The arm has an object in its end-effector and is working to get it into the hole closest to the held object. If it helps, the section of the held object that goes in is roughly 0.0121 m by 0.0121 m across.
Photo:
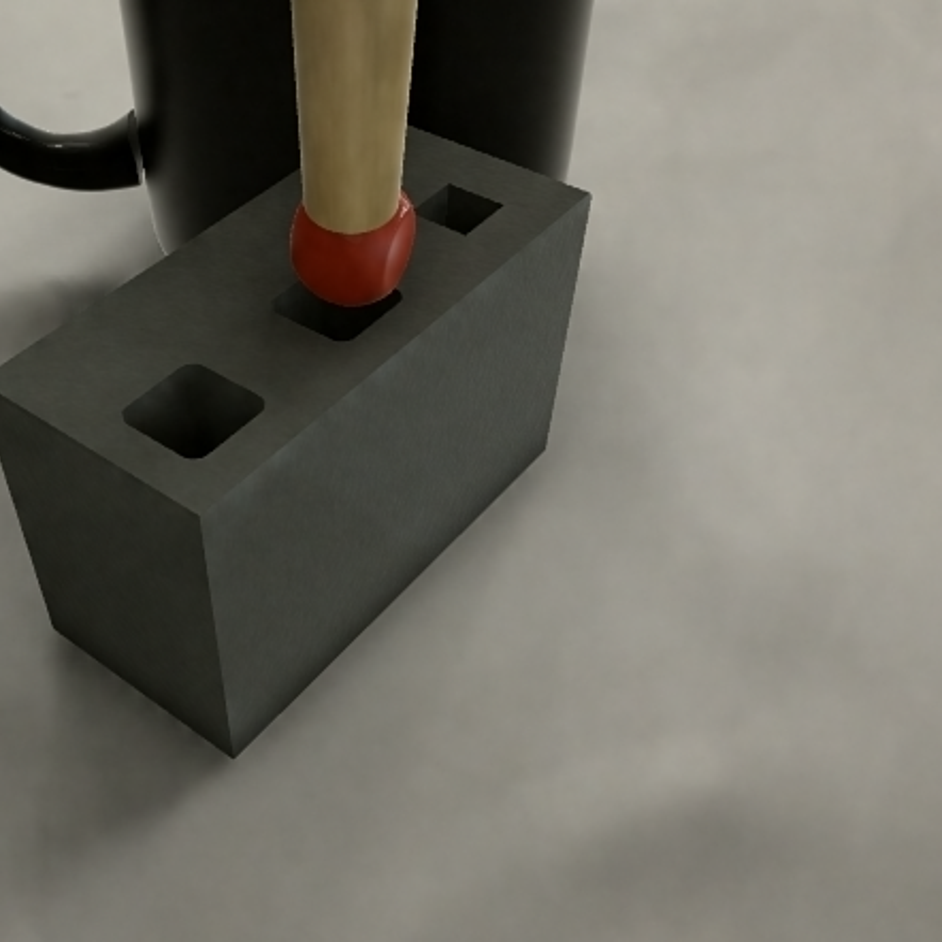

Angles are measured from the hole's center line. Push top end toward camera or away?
away

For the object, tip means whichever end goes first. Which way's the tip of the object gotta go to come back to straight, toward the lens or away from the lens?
Toward

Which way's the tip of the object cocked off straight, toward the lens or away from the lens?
Away

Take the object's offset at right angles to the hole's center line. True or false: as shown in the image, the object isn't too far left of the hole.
True

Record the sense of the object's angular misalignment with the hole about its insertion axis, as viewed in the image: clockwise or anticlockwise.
anticlockwise
